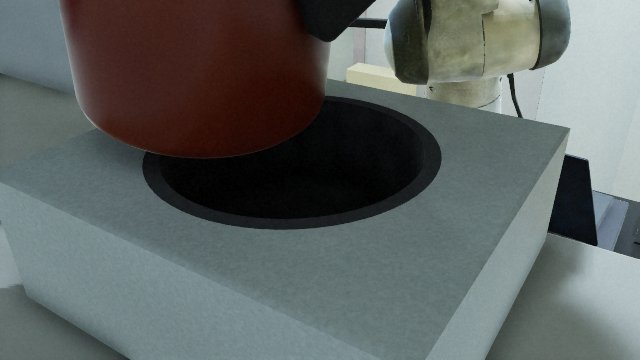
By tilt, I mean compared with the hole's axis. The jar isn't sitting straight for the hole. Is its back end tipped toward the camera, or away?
Toward
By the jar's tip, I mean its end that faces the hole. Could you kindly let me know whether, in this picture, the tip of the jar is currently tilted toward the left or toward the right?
The tip is tilted toward the left.
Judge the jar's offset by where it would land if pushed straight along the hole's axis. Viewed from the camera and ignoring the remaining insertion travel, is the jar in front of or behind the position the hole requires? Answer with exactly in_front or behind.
behind
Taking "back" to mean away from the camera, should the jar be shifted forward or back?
forward
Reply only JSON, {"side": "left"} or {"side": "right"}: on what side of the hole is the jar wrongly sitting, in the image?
{"side": "left"}
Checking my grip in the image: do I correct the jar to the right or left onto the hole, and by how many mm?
Right, 24 mm
